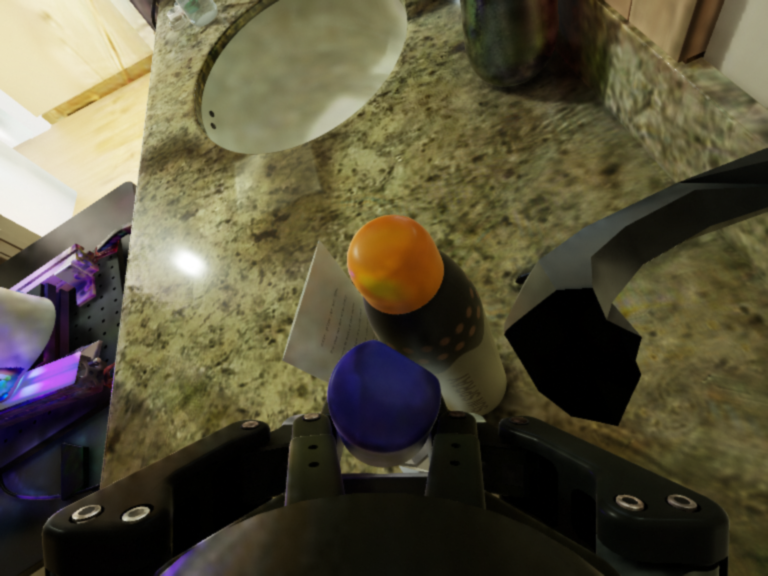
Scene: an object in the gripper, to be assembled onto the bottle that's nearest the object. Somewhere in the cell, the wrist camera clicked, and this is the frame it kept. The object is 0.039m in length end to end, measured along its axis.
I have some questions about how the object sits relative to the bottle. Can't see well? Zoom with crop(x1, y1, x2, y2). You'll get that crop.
crop(280, 280, 470, 470)
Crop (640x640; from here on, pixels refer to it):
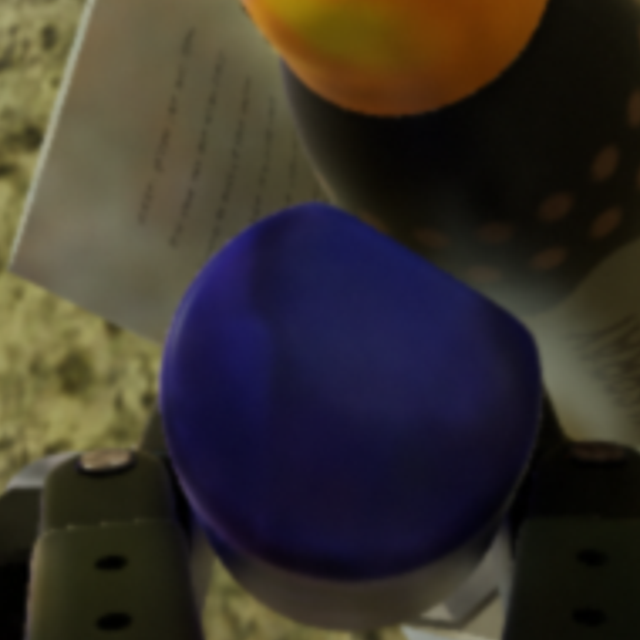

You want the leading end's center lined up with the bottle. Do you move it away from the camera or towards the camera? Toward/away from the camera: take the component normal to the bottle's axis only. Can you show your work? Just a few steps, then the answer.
Leading end at (351, 460), bottle at (434, 535)
Gap along the axis ≈ 34.3 mm
Pushed straight on, it lands at (432, 507)
Its miss has a component of 13.8 px away from the camera
Scale that way ≈ 7.43 px/mm
Offset = 13.8 / 7.43 = 1.9 mm
So: Towards

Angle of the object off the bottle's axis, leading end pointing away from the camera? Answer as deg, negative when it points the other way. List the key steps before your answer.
Leading end at (351, 460)
30 mm back along its center line: (351, 394)
If it were straight, that would be at (249, 402)
The difference has a component of 80.4 px towards the camera
At about 9.94 px/mm, that's 80.4 / 9.94 = 8.1 mm
Its back end leans asin(8.1 / 30) = 16° that way, so its leading end points away from the camera
So: 16

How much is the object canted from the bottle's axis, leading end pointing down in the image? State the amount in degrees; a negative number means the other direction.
9
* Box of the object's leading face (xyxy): [193, 308, 509, 631]
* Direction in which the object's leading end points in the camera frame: [0.00, 0.48, 0.88]
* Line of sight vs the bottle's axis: 17°
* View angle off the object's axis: 11°
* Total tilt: 18°
